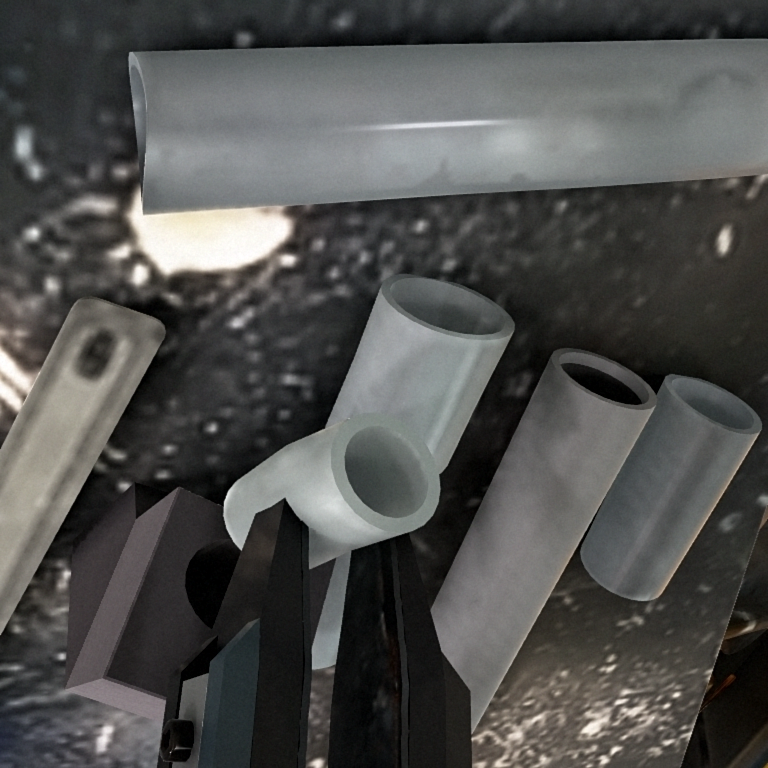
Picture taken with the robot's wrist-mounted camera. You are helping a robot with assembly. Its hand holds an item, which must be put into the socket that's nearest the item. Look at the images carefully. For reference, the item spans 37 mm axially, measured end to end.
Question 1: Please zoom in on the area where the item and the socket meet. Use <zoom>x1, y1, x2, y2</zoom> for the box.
<zoom>100, 380, 450, 730</zoom>
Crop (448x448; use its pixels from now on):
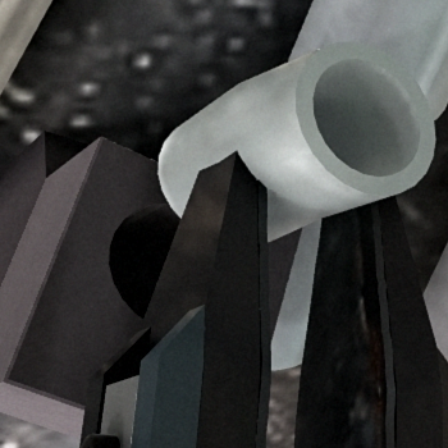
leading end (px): [229, 181]
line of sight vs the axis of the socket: 24 degrees
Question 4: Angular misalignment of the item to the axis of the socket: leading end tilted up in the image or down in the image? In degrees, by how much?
up, 1 degree
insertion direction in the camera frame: [-0.52, 0.35, 0.78]
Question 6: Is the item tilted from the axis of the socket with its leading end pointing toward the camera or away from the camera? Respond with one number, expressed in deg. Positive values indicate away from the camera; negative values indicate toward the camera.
1
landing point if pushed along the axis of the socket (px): [169, 212]
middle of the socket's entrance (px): [181, 268]
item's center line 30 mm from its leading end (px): [338, 130]
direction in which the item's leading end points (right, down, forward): [-0.52, 0.33, 0.79]
